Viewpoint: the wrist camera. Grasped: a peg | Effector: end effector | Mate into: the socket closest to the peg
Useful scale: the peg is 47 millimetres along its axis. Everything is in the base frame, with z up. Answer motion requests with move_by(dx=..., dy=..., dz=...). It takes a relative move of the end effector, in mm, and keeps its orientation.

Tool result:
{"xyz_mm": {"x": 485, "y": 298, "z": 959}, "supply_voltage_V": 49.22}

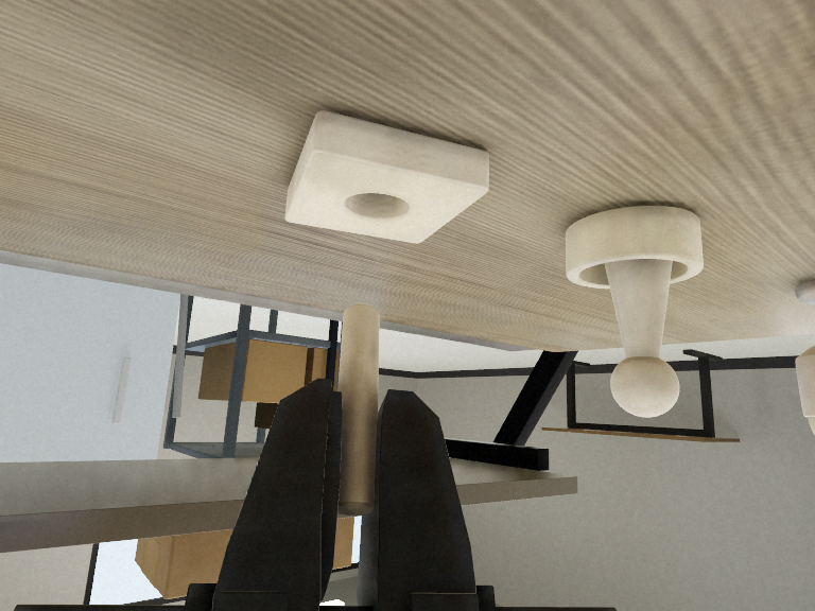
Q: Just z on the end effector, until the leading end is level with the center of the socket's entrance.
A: move_by(dx=0, dy=0, dz=-30)
